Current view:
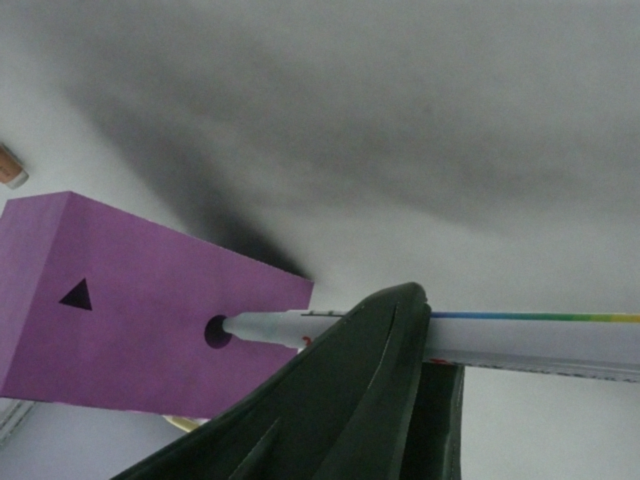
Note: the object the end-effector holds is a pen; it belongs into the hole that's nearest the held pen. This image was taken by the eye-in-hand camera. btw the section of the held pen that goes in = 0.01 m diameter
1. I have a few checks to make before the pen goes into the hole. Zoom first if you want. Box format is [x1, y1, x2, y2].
[190, 280, 300, 390]
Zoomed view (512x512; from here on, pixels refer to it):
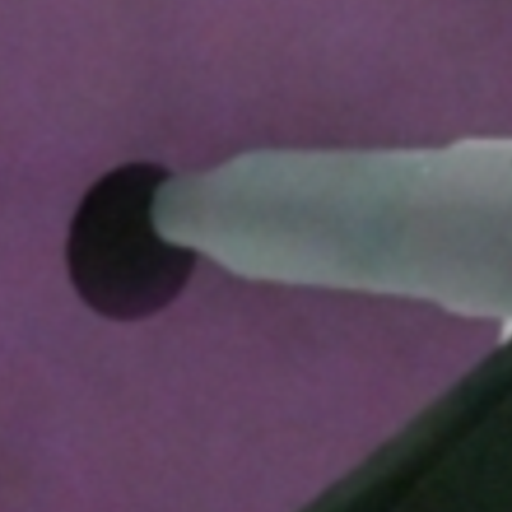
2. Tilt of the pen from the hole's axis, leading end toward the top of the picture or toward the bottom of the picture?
Down
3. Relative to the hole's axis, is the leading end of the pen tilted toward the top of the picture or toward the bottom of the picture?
Down
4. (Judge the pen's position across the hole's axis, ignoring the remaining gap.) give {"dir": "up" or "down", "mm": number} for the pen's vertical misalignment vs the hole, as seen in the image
{"dir": "up", "mm": 2.3}
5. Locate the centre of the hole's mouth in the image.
[135, 241]
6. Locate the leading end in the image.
[144, 207]
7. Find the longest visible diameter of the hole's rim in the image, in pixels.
163
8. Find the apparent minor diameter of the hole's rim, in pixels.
131
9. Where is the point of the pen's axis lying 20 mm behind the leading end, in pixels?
[330, 218]
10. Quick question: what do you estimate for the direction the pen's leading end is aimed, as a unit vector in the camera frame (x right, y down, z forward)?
[-0.70, 0.08, 0.71]
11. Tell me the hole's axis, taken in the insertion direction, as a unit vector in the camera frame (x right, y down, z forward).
[-0.70, -0.01, 0.72]
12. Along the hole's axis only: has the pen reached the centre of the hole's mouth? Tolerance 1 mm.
Yes
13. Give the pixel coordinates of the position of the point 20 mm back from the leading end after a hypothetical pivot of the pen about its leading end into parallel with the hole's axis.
[330, 247]
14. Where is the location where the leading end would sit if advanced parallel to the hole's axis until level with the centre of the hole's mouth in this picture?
[141, 206]
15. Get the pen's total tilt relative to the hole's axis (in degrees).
5
